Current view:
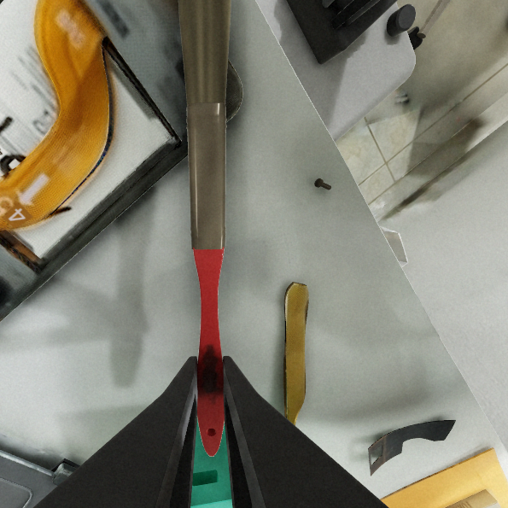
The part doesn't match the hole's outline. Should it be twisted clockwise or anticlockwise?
anticlockwise

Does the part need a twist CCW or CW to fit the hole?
It needs an 8° twist CCW.

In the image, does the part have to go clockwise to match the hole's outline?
No.

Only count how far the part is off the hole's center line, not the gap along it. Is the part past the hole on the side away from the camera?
Yes

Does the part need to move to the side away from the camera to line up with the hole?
No

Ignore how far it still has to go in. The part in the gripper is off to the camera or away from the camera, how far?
Away from the camera, 1.7 mm.

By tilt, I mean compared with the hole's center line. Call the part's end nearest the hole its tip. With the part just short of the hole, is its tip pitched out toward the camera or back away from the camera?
Out toward the camera

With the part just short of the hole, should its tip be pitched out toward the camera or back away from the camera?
Back away from the camera

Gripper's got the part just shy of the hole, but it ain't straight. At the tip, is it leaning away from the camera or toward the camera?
Toward

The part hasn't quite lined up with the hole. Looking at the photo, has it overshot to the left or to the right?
It has overshot to the right.
